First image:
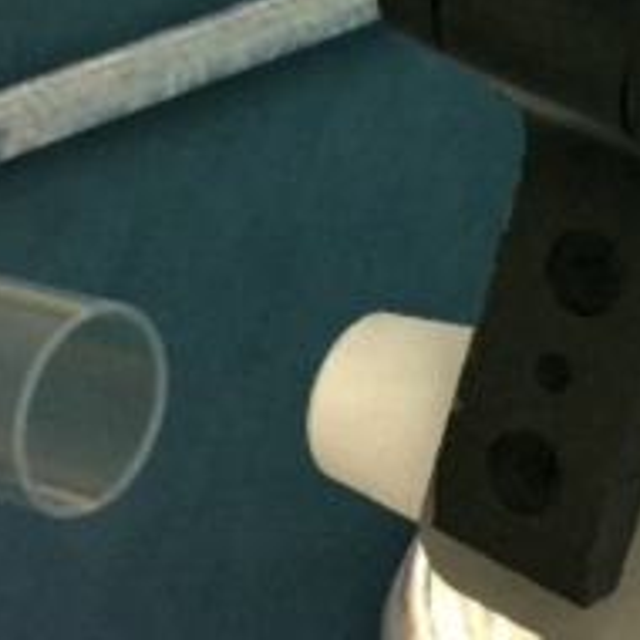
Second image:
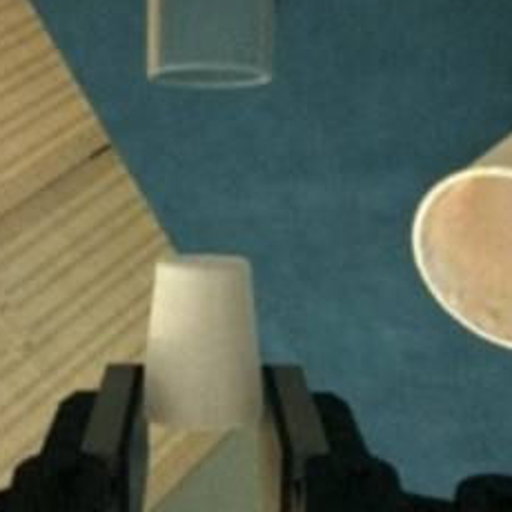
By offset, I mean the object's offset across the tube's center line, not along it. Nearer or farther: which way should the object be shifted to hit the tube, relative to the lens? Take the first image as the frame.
Farther

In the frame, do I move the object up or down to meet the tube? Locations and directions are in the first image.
down

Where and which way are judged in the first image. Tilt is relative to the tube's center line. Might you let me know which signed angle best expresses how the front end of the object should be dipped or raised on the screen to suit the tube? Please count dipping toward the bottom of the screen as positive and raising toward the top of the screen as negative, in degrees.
+4°

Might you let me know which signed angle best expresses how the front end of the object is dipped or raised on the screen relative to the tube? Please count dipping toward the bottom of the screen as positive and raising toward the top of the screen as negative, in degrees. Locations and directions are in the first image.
-4°
